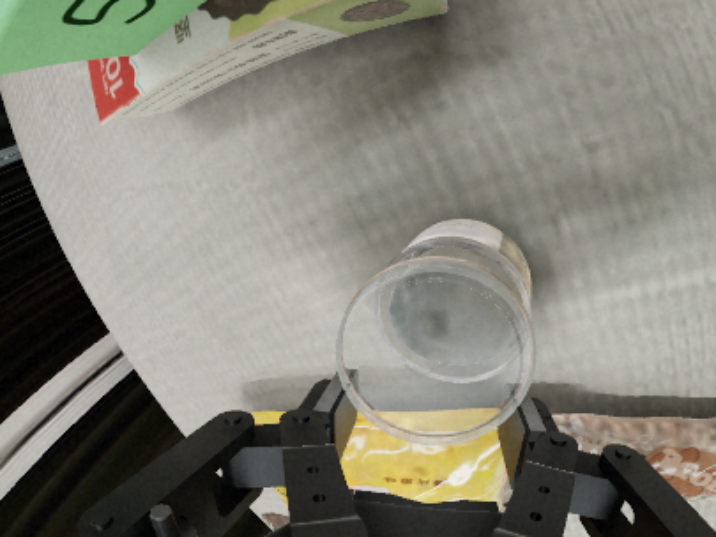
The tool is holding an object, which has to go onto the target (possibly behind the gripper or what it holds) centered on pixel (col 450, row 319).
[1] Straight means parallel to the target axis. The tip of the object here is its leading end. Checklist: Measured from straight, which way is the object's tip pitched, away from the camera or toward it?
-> The tip is pitched 15° away from the camera.
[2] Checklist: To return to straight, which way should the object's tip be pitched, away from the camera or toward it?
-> The tip should be pitched 15° toward the camera.
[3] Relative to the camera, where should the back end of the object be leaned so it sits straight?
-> Away from the camera
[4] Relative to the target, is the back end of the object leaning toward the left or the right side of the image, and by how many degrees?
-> Toward the right side, 8 degrees
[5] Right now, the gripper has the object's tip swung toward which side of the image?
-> Left
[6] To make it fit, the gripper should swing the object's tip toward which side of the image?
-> Right
